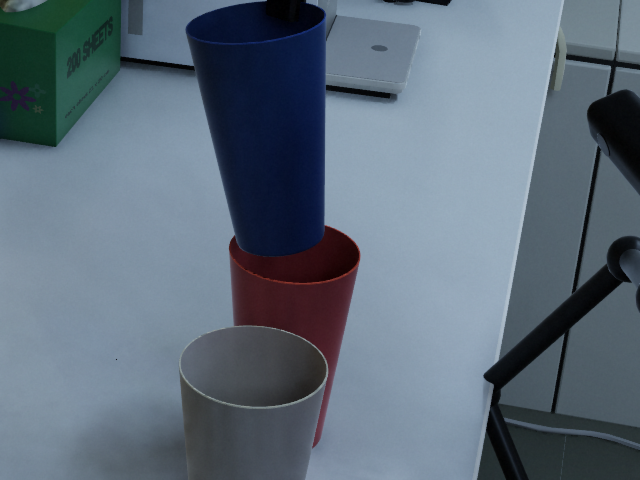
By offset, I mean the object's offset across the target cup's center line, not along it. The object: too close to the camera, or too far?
Too close
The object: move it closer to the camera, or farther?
Farther
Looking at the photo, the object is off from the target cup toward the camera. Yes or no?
Yes
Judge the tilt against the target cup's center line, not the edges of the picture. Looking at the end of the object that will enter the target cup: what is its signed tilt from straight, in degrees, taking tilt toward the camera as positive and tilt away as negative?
4°
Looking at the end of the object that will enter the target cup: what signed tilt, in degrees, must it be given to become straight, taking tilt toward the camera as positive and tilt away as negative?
-4°
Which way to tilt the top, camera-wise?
Toward the camera.
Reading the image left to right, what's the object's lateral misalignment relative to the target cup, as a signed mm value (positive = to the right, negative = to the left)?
-10 mm
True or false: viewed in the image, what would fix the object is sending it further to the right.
True
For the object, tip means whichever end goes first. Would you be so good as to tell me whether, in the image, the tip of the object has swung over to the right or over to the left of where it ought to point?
It has swung 10° over to the right.
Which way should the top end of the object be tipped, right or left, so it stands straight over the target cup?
It should be tipped right.
